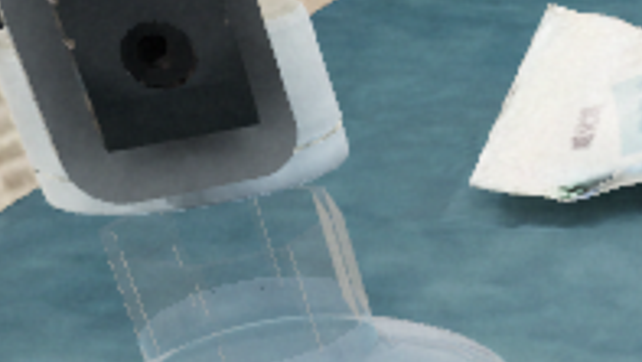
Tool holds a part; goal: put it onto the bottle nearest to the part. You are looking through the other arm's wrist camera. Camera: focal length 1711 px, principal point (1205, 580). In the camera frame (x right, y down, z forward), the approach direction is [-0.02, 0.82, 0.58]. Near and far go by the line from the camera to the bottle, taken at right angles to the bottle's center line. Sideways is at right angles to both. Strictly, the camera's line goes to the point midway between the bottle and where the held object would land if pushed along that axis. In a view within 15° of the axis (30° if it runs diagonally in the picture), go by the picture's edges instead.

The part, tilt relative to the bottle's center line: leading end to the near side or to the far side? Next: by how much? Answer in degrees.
7° to the near side
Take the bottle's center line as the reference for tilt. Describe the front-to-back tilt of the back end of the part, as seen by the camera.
Leaning away from the camera
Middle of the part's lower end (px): (202, 173)
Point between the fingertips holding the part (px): (142, 86)
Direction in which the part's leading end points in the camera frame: [0.04, 0.87, 0.49]
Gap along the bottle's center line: 5.9 mm
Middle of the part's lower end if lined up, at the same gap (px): (205, 174)
